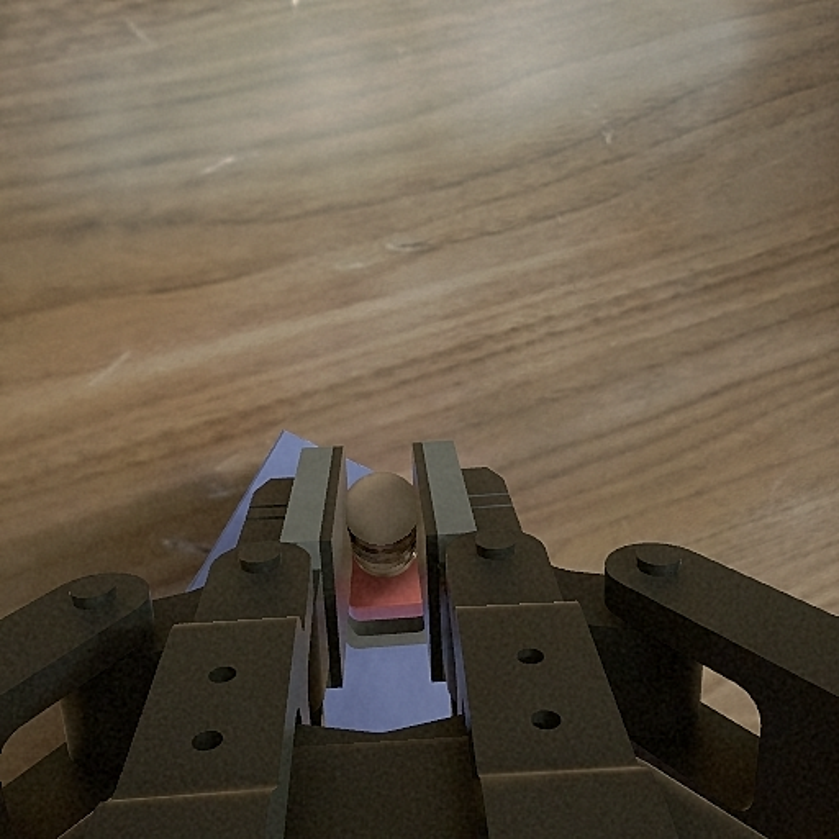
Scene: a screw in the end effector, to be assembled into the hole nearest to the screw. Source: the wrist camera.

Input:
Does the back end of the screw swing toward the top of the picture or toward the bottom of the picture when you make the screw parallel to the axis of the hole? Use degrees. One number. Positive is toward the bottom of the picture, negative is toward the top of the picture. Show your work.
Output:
Leading end at (385, 561)
30 mm back along its center line: (381, 512)
If it were straight, that would be at (379, 510)
The difference has a component of 2.3 px toward the bottom of the picture
At about 5.91 px/mm, that's 2.3 / 5.91 = 0.4 mm
Its back end leans asin(0.4 / 30) = 1° that way, so its leading end points toward the top of the picture
So: -1
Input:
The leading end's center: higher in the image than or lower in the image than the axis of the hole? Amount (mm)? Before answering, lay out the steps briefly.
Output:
Leading end at (385, 561), hole at (386, 578)
Gap along the axis ≈ 19.0 mm
Pushed straight in, it lands at (388, 586)
Its miss has a component of 8.8 px toward the bottom of the picture
Scale that way ≈ 4.72 px/mm
Offset = 8.8 / 4.72 = 1.9 mm
So: lower, 1.9 mm
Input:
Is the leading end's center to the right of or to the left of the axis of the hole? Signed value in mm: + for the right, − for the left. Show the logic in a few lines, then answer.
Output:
Leading end at (385, 561), hole at (386, 578)
Gap along the axis ≈ 19.0 mm
Pushed straight in, it lands at (388, 586)
Its miss has a component of 2.0 px to the right
Scale that way ≈ 4.81 px/mm
Offset = 2.0 / 4.81 = 0.4 mm
So: 0.4
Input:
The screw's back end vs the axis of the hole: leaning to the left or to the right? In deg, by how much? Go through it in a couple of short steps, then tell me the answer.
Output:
Leading end at (385, 561)
30 mm back along its center line: (381, 512)
If it were straight, that would be at (379, 510)
The difference has a component of 2.0 px to the right
At about 6.21 px/mm, that's 2.0 / 6.21 = 0.3 mm
Its back end leans asin(0.3 / 30) = 1° that way, so its leading end points to the left
So: right, 1°
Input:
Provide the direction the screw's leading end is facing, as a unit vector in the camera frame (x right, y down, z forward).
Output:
[-0.01, 0.40, 0.92]
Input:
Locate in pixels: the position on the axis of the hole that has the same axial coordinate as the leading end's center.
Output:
(383, 552)
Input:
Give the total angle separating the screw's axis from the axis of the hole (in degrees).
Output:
1°
